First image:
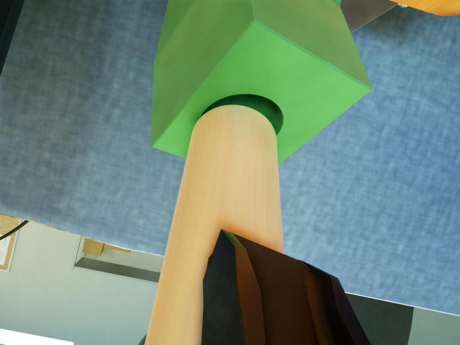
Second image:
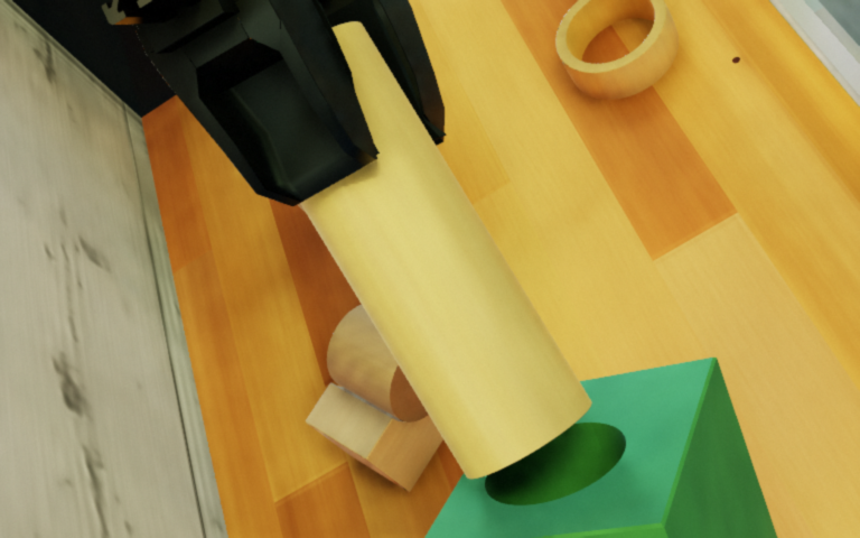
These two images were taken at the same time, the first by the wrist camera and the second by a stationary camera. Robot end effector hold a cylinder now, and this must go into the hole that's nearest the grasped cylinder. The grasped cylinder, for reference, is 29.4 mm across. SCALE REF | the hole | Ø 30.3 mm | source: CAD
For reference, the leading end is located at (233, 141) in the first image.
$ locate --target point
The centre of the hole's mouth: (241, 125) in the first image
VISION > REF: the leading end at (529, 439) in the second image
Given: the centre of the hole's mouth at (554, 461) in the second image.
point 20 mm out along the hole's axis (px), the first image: (246, 171)
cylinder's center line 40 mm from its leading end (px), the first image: (227, 226)
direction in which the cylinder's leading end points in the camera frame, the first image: [0.05, -0.63, 0.78]
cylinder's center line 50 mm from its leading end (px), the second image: (400, 227)
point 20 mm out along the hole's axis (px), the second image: (521, 376)
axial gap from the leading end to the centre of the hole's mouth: 7.1 mm
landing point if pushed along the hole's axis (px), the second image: (541, 469)
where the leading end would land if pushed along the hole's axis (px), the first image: (232, 126)
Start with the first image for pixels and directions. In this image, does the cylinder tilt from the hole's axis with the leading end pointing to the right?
yes
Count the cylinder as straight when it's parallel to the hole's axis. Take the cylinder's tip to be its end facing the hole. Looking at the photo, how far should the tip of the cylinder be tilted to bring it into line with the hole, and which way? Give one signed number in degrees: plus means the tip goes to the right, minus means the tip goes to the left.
-6°
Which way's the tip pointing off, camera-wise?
Away from the camera.
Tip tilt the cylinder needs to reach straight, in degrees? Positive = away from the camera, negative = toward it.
-17°
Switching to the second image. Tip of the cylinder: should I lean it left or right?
Left.
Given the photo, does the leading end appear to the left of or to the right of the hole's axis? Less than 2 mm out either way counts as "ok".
left
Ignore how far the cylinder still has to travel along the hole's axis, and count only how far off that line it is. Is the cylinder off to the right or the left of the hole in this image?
The left
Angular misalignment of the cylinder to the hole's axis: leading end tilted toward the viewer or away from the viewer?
toward
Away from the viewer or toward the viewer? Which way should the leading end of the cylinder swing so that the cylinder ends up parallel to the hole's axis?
away
